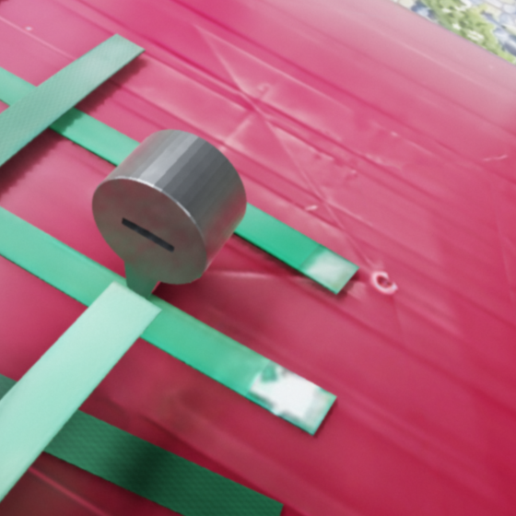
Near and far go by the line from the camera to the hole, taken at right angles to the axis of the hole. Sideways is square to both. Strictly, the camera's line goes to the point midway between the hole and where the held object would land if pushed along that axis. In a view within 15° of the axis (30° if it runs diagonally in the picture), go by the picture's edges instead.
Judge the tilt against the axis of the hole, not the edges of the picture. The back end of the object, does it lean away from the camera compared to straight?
No
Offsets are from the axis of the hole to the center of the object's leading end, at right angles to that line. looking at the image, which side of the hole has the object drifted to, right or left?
right
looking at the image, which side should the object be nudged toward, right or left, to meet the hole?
left
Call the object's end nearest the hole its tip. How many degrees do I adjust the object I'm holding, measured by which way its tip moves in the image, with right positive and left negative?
-3°
